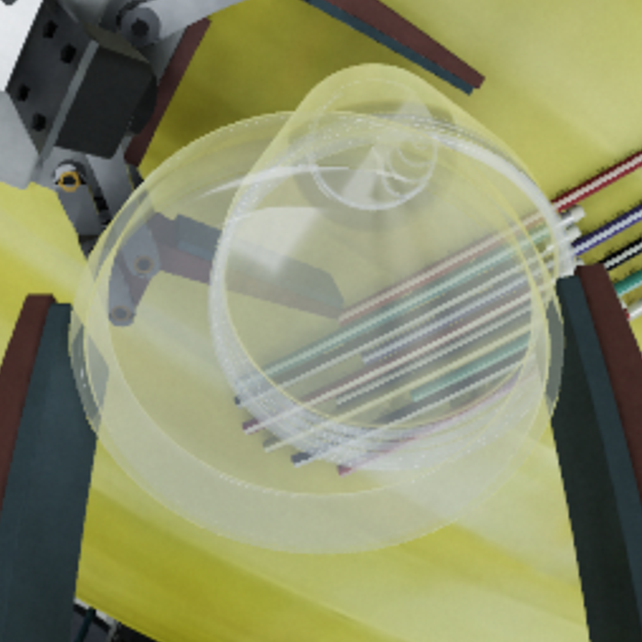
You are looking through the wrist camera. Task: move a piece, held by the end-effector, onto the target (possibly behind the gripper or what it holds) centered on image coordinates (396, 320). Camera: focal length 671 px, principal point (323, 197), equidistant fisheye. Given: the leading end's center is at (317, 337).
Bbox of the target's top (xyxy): [205, 129, 578, 473]
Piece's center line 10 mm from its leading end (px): (315, 372)
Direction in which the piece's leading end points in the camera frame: [0.03, -0.32, 0.95]
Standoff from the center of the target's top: 11.2 mm
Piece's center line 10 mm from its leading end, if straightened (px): (313, 367)
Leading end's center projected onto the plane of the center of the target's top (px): (321, 308)
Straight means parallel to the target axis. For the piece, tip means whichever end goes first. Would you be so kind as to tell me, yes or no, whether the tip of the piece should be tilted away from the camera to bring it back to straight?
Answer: Yes
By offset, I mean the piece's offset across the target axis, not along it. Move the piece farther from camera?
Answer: Yes
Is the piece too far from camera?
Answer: No
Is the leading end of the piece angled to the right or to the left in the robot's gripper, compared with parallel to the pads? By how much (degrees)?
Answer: 0.8° right
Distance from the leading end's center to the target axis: 13.1 mm
